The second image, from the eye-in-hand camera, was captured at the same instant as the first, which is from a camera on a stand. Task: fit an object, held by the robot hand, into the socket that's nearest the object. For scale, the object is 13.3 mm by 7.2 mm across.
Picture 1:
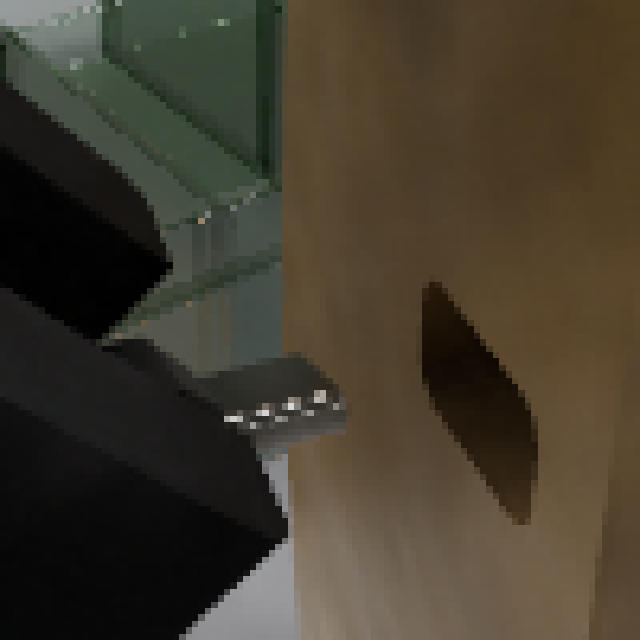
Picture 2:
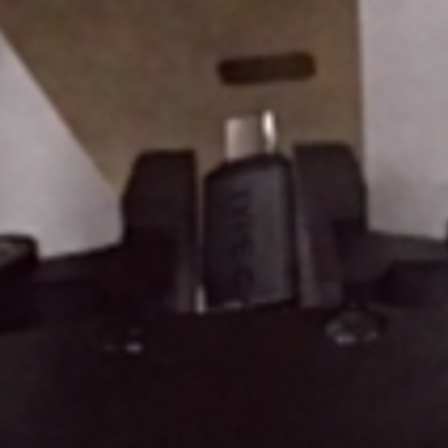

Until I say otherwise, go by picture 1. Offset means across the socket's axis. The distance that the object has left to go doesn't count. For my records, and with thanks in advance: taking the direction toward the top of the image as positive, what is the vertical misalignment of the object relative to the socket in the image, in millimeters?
+2.4 mm
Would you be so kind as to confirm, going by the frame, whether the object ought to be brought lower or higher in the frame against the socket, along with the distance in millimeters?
Lower, 2.4 mm
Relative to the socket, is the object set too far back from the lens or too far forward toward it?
Too far back from the lens, 1.4 mm.
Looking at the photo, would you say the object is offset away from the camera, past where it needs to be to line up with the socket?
Yes
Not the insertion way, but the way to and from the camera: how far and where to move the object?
1.4 mm closer to the camera
